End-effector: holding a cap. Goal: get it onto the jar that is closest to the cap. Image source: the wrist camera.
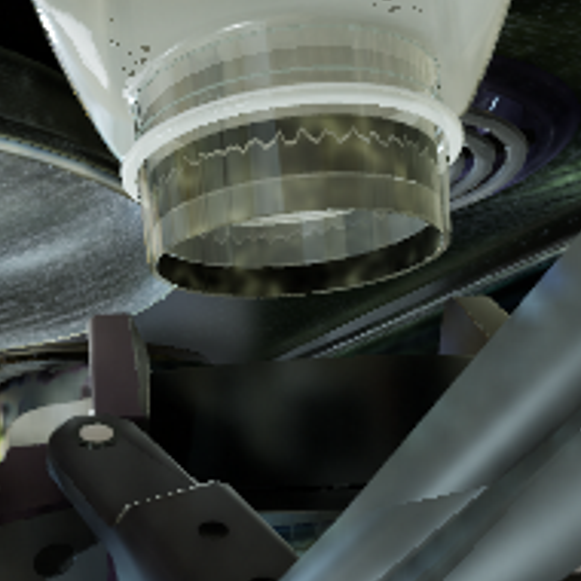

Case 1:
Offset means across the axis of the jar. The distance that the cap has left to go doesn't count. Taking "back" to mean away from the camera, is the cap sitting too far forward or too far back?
too far forward

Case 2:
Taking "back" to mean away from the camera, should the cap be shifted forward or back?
back

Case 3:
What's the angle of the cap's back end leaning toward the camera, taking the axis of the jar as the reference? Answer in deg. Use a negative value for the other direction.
-7

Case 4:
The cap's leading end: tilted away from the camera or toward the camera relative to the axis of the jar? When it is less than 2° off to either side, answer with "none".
Toward

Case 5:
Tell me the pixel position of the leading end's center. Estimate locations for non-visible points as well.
[307, 370]

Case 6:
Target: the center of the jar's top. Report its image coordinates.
[296, 258]

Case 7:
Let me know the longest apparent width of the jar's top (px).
303

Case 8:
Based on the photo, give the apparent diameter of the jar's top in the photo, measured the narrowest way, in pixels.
86

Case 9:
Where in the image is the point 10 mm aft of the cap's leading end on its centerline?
[311, 436]

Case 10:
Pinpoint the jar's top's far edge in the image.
[299, 295]

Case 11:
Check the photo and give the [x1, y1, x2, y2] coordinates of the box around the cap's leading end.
[128, 353, 499, 382]

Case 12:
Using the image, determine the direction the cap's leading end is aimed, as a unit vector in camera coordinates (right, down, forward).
[-0.04, -1.00, 0.08]

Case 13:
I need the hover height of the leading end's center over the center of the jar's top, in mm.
20.2

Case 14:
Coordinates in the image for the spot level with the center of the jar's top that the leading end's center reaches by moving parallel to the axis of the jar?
[296, 243]
